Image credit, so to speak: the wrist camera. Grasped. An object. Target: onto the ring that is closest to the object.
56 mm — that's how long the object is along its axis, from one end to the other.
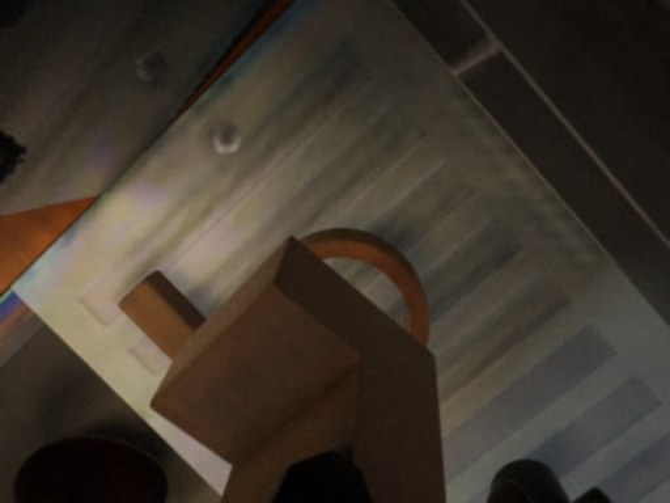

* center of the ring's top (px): (339, 326)
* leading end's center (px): (305, 349)
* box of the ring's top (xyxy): [250, 238, 430, 409]
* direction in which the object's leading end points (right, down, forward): [0.10, -0.45, 0.89]
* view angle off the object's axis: 37 deg
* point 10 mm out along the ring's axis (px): (337, 342)
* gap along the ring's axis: 38.4 mm
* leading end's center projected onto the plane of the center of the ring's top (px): (323, 286)

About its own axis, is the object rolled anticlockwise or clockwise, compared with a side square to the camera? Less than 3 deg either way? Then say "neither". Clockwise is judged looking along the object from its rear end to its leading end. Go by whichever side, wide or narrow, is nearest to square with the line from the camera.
clockwise

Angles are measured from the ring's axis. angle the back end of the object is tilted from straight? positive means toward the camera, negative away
-15°

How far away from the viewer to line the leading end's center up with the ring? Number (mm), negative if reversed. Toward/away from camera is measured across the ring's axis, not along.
8.4

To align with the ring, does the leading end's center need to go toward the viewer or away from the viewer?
away

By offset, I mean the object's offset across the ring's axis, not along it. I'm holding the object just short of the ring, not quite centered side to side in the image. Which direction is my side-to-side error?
Leftward.
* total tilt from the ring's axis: 15 deg
